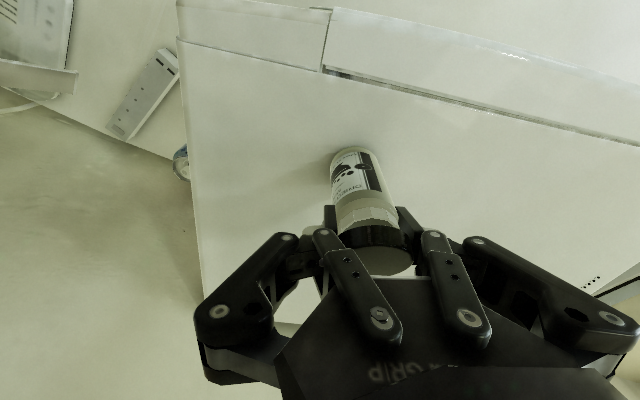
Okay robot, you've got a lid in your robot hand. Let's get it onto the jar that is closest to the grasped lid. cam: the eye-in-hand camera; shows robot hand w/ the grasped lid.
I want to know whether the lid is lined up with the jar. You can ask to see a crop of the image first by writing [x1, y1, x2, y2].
[300, 180, 420, 300]
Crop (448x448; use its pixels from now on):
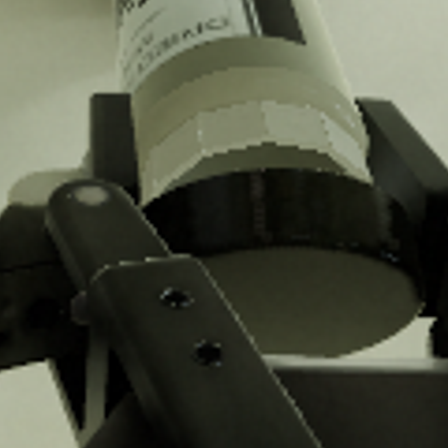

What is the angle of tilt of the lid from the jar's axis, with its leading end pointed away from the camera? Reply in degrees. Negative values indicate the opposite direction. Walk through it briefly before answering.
If it were straight, the lid would be seen about 48° from end-on
It's seen about 63° from end-on
Its back end leans 63 - 48 = 15° farther from the camera, so its leading end points closer to the camera
So: -15

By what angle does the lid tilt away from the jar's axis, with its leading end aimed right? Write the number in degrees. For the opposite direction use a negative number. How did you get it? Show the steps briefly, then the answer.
Leading end at [262, 243]
10 mm back along its center line: [268, 303]
If it were straight, that would be at [272, 293]
The difference has a component of 5.9 px left
At about 6.82 px/mm, that's 5.9 / 6.82 = 0.9 mm
Its back end leans asin(0.9 / 10) = 5° that way, so its leading end points right
So: 5

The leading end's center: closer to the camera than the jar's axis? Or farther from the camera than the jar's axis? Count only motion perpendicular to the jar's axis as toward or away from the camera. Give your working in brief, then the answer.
Leading end at [262, 243], jar at [258, 225]
Gap along the axis ≈ 6.2 mm
Pushed straight on, it lands at [255, 214]
Its miss has a component of 11.6 px closer to the camera
Scale that way ≈ 4.28 px/mm
Offset = 11.6 / 4.28 = 2.7 mm
So: closer

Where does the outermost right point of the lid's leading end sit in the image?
[410, 228]

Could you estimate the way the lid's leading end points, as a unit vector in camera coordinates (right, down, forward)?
[0.02, -0.79, 0.61]
